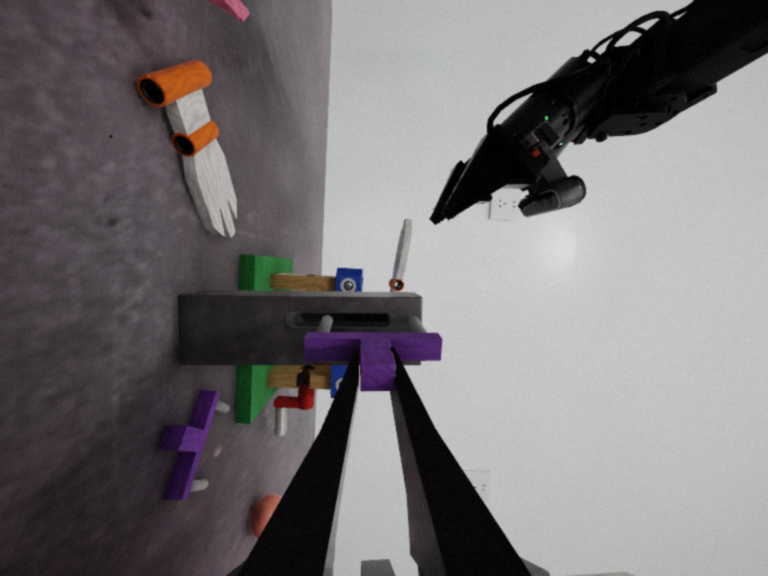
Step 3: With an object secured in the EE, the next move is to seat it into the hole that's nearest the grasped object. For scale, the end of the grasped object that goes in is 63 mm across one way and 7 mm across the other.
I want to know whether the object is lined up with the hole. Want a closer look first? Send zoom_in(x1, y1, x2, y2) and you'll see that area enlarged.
zoom_in(250, 200, 540, 490)
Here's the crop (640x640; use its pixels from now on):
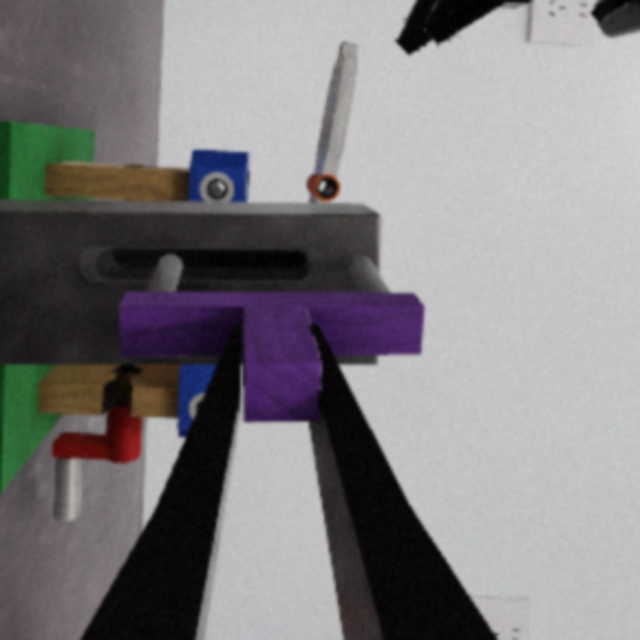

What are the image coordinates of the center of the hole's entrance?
(204, 264)

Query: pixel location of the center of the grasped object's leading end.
(265, 259)

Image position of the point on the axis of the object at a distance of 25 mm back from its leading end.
(269, 287)

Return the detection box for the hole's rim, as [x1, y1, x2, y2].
[96, 248, 310, 280]

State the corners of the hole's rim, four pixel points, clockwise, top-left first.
(96, 248), (310, 250), (309, 280), (96, 279)

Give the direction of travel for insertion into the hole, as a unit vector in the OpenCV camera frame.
[-0.04, -0.07, 1.00]

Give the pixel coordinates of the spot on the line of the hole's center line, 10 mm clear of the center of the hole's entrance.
(200, 270)

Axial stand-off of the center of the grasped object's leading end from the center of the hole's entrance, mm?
Can't tell exactly when looking along the axis: roughly 0 to 6 mm. A side view would help.

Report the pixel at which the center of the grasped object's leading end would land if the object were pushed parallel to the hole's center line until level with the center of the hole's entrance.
(266, 257)

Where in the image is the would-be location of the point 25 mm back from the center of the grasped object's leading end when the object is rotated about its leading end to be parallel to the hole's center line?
(265, 275)

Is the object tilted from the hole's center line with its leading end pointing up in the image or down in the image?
Up

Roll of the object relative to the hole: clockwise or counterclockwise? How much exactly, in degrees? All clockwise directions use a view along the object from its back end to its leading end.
0.6 degrees clockwise

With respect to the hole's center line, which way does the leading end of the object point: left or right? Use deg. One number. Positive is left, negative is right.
2.5

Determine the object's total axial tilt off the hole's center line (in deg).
8.4
